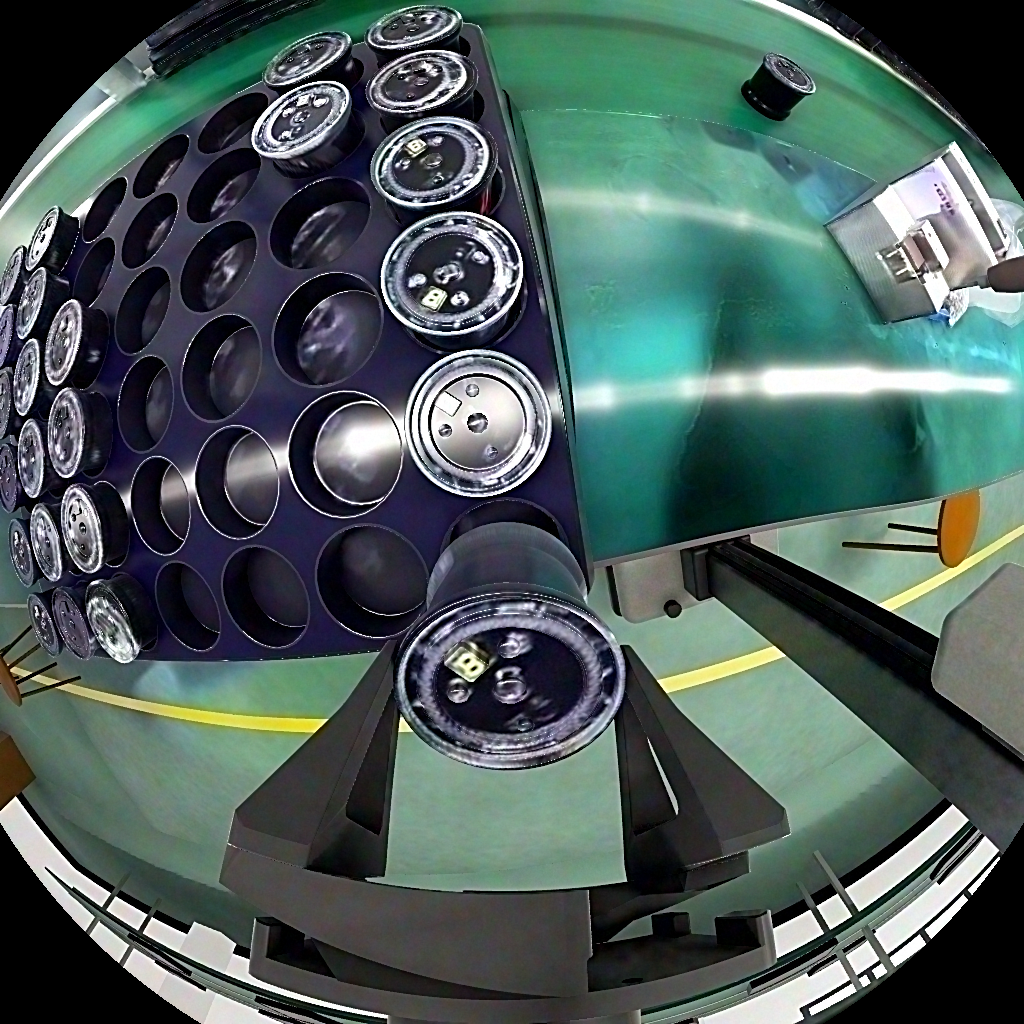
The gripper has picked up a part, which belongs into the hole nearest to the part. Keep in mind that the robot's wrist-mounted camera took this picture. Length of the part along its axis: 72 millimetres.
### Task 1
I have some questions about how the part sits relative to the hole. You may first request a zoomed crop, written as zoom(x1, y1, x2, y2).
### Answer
zoom(330, 410, 630, 710)
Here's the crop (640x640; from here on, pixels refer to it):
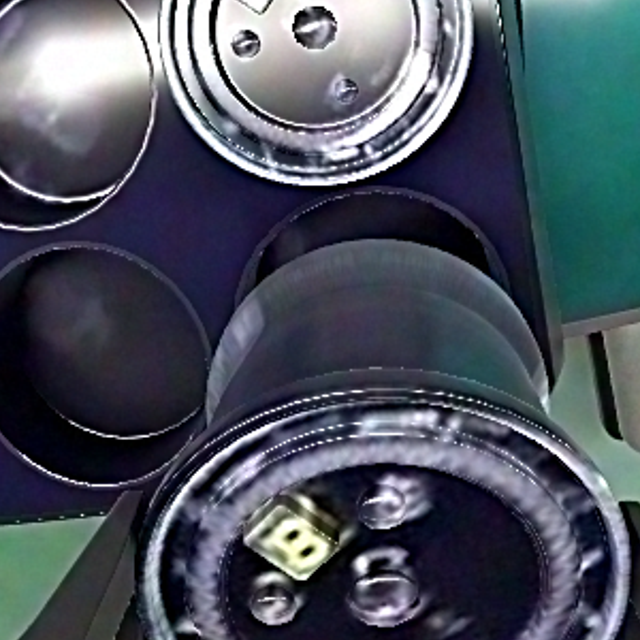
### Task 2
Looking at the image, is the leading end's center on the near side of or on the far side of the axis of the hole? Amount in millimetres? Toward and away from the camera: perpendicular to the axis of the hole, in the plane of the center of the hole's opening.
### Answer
0 mm
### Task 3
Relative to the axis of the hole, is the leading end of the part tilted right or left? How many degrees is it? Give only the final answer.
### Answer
0°
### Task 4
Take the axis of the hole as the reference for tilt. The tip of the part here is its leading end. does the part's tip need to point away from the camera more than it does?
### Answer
yes
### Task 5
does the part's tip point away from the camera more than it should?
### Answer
no
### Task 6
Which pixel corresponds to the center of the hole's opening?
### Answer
x=373, y=323
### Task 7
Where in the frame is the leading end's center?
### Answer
x=377, y=395
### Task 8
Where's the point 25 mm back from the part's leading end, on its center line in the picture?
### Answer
x=379, y=452
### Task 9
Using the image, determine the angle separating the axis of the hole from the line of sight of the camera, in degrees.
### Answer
17°
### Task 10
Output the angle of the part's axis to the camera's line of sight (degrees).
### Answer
26°
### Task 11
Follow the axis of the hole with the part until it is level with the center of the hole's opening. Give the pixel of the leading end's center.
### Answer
x=374, y=321
